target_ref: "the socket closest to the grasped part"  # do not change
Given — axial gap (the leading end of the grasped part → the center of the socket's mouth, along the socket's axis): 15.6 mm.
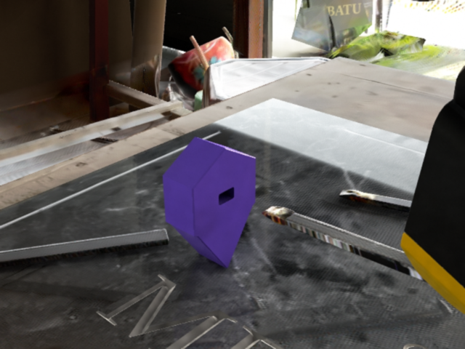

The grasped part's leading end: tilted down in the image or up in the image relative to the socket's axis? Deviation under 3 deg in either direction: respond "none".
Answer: none
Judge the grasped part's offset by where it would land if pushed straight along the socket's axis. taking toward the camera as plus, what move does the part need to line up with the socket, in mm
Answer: +6.3 mm
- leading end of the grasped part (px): (266, 209)
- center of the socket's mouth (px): (226, 196)
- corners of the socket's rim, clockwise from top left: (218, 194), (234, 186), (234, 197), (218, 206)
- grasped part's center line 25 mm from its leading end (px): (321, 230)
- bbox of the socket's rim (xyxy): [218, 186, 234, 206]
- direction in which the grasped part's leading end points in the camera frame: [-0.76, -0.27, 0.59]
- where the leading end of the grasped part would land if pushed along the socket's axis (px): (236, 196)
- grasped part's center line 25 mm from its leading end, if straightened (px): (320, 233)
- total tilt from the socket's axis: 2 deg
